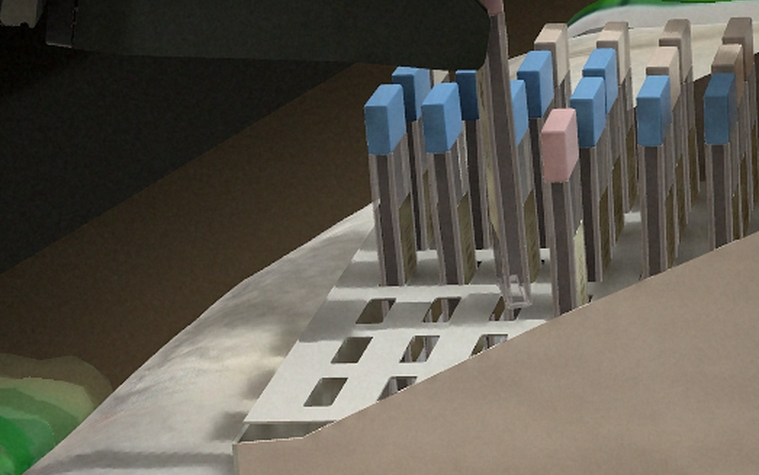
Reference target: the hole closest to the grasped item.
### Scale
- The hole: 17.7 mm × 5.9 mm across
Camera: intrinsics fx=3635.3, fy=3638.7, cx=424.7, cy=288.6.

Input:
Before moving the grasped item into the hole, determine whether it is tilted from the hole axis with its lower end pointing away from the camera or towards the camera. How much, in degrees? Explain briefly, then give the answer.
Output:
Lower end at (514, 294)
50 mm back along its center line: (491, 63)
If it were straight, that would be at (497, 60)
The difference has a component of 3.0 px towards the camera
At about 1.14 px/mm, that's 3.0 / 1.14 = 2.6 mm
Its tail end leans asin(2.6 / 50) = 3° that way, so its lower end points away from the camera
Answer: 3 deg away
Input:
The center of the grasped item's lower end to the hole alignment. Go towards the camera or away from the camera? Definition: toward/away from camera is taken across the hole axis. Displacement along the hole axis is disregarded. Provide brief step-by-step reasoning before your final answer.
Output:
Lower end at (514, 294), hole at (507, 308)
Gap along the axis ≈ 3.6 mm
Pushed straight in, it lands at (515, 310)
Its miss has a component of 2.6 px towards the camera
Scale that way ≈ 1.43 px/mm
Offset = 2.6 / 1.43 = 1.8 mm
Answer: Away
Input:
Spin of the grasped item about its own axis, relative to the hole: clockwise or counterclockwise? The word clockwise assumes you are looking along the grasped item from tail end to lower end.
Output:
Counterclockwise
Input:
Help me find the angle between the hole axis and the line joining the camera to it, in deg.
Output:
73
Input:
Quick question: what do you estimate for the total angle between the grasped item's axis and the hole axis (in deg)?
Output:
3
